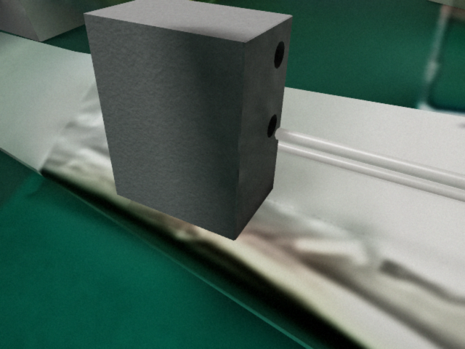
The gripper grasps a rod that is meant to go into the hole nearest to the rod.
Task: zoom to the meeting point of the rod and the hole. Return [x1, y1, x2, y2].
[240, 60, 350, 170]
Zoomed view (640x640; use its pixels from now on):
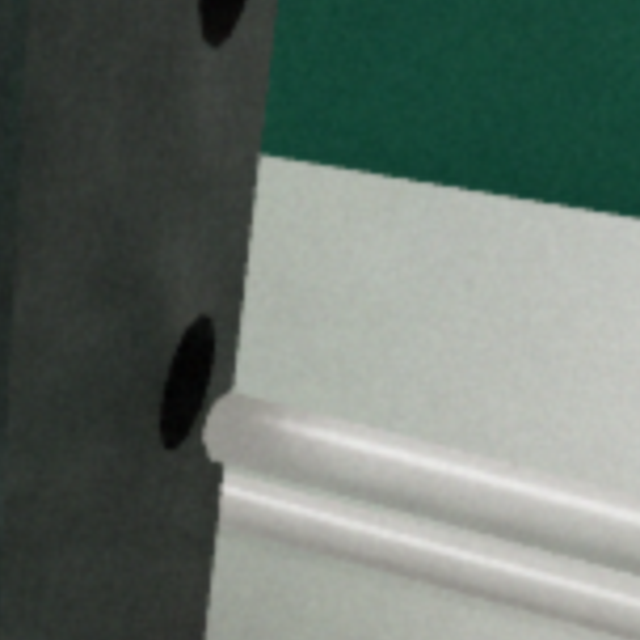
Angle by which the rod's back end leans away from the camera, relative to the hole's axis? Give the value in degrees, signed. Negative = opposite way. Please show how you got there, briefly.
If it were straight, the rod would be seen about 73° from end-on
It's seen about 69° from end-on
Its back end leans 73 - 69 = 4° toward the camera, so its leading end points away from the camera
=> -4
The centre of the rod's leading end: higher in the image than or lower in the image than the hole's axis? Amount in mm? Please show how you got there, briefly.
Leading end at (214, 424), hole at (188, 383)
Gap along the axis ≈ 3.2 mm
Pushed straight in, it lands at (168, 411)
Its miss has a component of 32.7 px down in the image
Scale that way ≈ 15.37 px/mm
Offset = 32.7 / 15.37 = 2.1 mm
=> Lower, 2.1 mm
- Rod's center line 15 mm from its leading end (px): (432, 481)
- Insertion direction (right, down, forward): [-0.89, -0.29, 0.36]
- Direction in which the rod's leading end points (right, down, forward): [-0.85, -0.29, 0.44]
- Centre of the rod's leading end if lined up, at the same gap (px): (233, 394)
